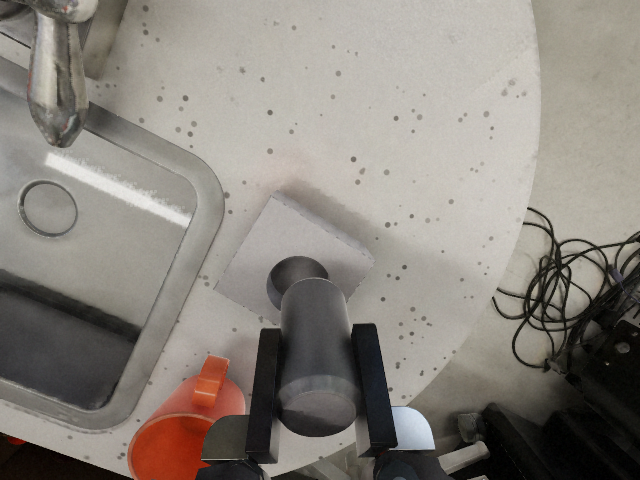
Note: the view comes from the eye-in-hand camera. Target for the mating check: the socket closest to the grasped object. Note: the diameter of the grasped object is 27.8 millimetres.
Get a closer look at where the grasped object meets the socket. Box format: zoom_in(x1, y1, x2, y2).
zoom_in(200, 180, 490, 470)
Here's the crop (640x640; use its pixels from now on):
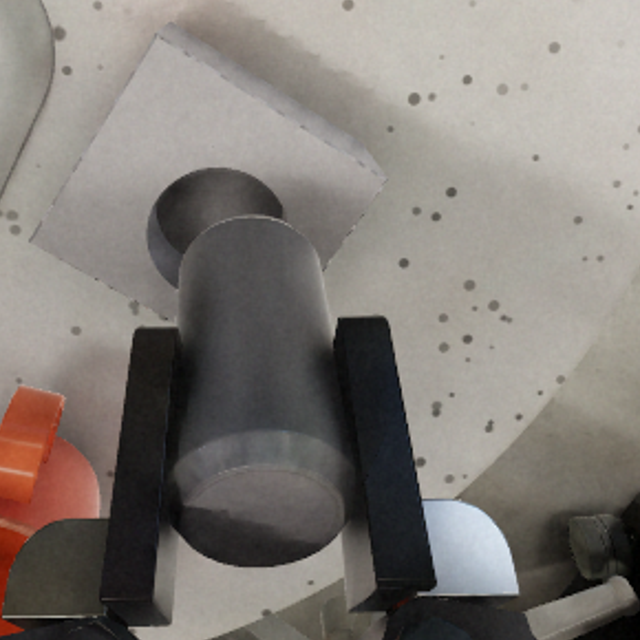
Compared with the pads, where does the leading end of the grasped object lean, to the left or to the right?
Left
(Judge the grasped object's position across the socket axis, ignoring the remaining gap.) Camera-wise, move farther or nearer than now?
Nearer
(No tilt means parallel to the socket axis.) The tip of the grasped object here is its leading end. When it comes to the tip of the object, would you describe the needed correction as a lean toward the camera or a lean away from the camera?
Away
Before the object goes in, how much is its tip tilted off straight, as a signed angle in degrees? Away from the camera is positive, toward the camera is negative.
-16°
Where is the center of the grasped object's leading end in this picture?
[249, 262]
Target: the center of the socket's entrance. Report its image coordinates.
[217, 235]
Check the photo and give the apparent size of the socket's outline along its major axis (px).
142 px
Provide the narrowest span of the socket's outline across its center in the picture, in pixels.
133 px
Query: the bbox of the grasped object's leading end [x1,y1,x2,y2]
[187, 211, 310, 308]
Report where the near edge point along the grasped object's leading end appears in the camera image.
[250, 211]
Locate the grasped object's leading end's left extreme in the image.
[187, 262]
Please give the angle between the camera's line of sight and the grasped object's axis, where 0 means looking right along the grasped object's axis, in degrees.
39°
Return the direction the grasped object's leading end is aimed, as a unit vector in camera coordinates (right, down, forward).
[-0.05, -0.48, 0.88]
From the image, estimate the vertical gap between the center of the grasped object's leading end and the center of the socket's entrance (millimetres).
10.2 mm
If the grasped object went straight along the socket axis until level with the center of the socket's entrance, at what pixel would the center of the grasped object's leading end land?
[248, 243]
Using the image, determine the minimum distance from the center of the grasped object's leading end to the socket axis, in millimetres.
6.8 mm
